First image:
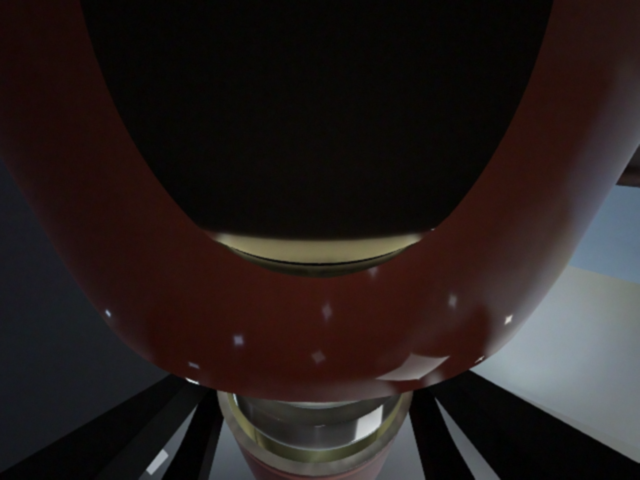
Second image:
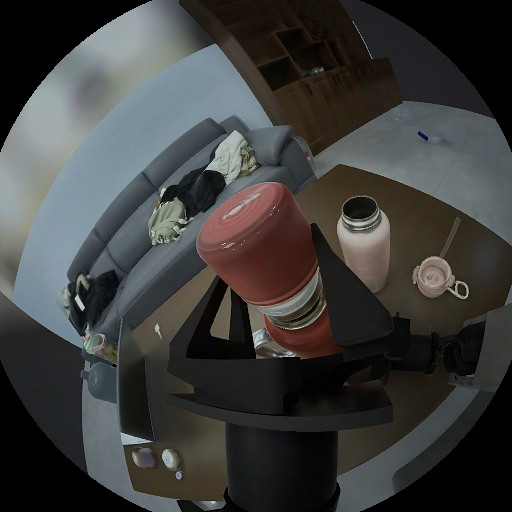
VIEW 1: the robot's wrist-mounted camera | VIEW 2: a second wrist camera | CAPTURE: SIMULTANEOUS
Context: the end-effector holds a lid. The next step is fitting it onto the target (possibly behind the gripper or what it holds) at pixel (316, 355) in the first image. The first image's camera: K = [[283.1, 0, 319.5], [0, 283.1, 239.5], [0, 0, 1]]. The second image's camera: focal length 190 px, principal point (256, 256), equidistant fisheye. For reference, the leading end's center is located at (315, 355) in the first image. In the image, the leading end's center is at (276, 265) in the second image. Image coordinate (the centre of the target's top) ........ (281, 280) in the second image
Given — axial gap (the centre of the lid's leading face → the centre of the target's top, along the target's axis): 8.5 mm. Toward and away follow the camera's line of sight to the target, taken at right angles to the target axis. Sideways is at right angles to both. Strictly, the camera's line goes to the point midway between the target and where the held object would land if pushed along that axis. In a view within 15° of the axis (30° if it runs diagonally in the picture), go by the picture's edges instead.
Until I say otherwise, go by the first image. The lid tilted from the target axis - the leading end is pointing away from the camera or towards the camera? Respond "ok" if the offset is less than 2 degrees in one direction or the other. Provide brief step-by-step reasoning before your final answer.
Leading end at (315, 355)
10 mm back along its center line: (315, 371)
If it were straight, that would be at (315, 373)
The difference has a component of 2.0 px away from the camera
At about 2.6 px/mm, that's 2.0 / 2.6 = 0.8 mm
Its back end leans asin(0.8 / 10) = 5° that way, so its leading end points towards the camera
Answer: towards
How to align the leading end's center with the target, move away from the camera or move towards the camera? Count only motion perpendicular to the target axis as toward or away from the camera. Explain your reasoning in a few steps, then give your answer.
The first image: leading end at (315, 355), target at (316, 355)
The second image: leading end at (276, 265), target at (281, 280)
Let g be the gap along the axis, d the offset away from the first image's camera, and s the offset to the right in the first image
s ≈ -0.4 mm
In the first image it looks 0.0 mm out along the axis: 0.59 g - 0.81 d = 0.0
In the second image it looks 9.5 mm out along the axis: 0.64 g + 0.66 d + 0.38 s = 9.5
Solving: g = 8.6 mm, d = 6.3 mm
Answer: towards
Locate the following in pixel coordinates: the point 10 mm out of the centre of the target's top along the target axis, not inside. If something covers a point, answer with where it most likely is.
(316, 375)
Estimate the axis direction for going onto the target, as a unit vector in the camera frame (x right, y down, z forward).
[0.02, -0.85, -0.52]
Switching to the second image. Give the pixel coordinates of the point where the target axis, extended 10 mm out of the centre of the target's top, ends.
(275, 272)
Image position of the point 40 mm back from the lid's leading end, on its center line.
(244, 222)
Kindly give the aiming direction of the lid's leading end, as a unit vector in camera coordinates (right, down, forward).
[0.51, 0.64, 0.58]
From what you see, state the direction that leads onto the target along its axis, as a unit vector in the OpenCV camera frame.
[0.50, 0.59, 0.64]
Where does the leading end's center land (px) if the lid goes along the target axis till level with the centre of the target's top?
(281, 272)
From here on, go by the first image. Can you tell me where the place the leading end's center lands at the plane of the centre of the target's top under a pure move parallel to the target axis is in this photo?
(315, 337)
